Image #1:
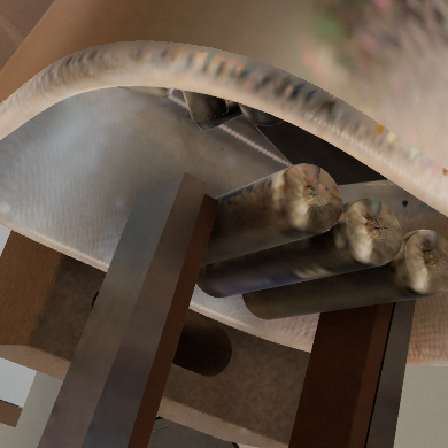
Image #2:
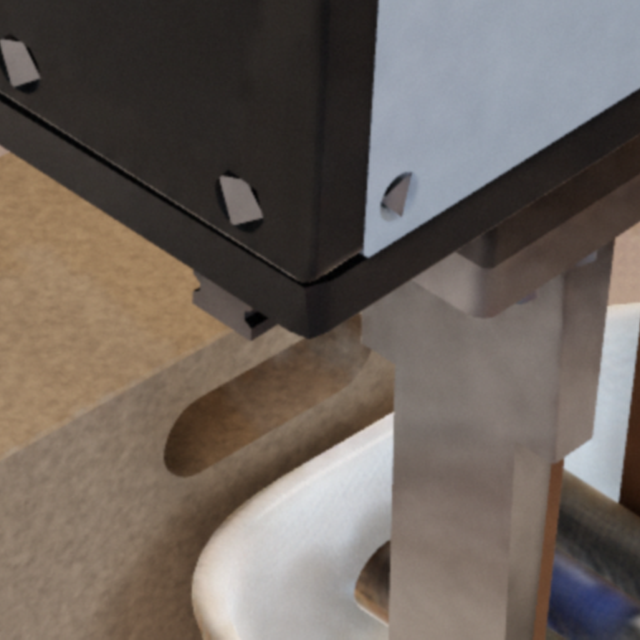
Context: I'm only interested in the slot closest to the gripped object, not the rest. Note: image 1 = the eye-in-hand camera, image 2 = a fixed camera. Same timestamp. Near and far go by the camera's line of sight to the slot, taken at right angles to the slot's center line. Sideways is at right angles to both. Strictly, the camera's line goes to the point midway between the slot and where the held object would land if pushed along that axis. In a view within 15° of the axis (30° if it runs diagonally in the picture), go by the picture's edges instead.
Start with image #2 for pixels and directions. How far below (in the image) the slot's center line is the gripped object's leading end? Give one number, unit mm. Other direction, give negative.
1.6
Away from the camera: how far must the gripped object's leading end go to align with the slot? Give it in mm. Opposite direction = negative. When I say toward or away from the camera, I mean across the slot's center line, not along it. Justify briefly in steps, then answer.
Image #2: leading end at [446, 525], slot at [270, 394]
Image #1: leading end at [214, 272], slot at [164, 331]
Let g be the gap along the axis, d the offset away from image #2's camera, and s the offset downward in image #2
s ≈ 1.6 mm
In image #2 it looks 24.8 mm out along the axis: 0.82 g + 0.58 d = 24.8
In image #1 it looks -10.2 mm across the axis (down is positive): -0.94 d - 0.34 s = -10.2
Solving: g = 23.0 mm, d = 10.3 mm
Final answer: -10.3
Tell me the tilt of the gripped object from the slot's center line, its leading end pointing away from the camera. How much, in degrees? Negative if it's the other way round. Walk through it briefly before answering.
If it were straight, the gripped object would be seen about 58° from end-on
It's seen about 62° from end-on
Its rear end leans 62 - 58 = 4° farther from the camera, so its leading end points closer to the camera
Final answer: -4
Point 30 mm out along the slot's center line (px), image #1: [246, 329]
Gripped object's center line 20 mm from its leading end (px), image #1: [277, 255]
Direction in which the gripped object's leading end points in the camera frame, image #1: [-0.51, 0.16, 0.84]
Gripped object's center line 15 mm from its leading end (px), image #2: [546, 591]
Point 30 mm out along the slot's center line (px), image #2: [457, 516]
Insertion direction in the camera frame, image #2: [-0.65, -0.43, 0.62]
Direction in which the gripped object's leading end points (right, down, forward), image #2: [-0.69, -0.45, 0.57]
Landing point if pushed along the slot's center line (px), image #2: [305, 433]
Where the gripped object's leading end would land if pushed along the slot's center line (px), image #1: [155, 279]
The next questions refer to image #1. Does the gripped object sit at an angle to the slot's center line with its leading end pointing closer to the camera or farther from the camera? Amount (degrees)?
1° farther
